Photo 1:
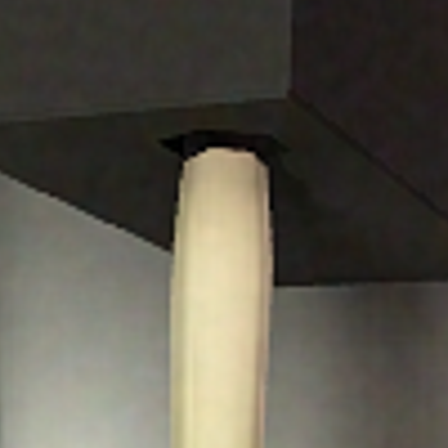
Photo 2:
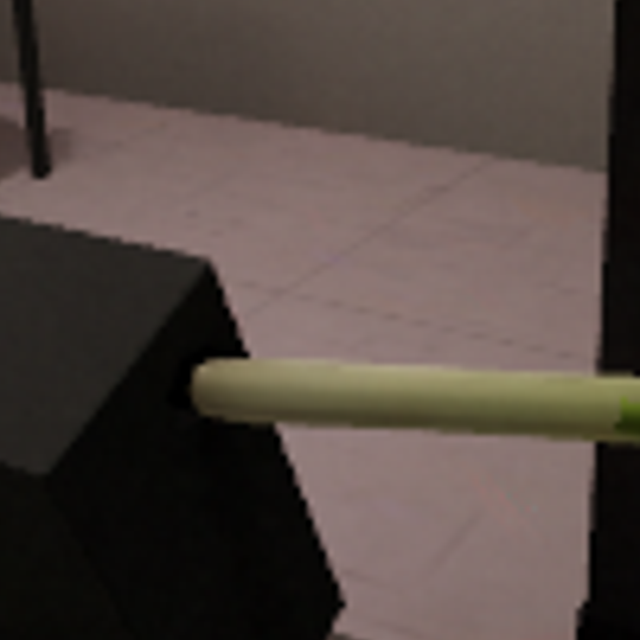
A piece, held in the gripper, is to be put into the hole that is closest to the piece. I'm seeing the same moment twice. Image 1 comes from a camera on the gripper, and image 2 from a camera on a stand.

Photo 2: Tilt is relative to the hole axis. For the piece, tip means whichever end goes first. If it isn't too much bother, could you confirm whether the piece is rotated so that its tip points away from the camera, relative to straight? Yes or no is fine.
Yes
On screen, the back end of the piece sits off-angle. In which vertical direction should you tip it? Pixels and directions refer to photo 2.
Down
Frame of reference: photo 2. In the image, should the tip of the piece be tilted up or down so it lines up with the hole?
up
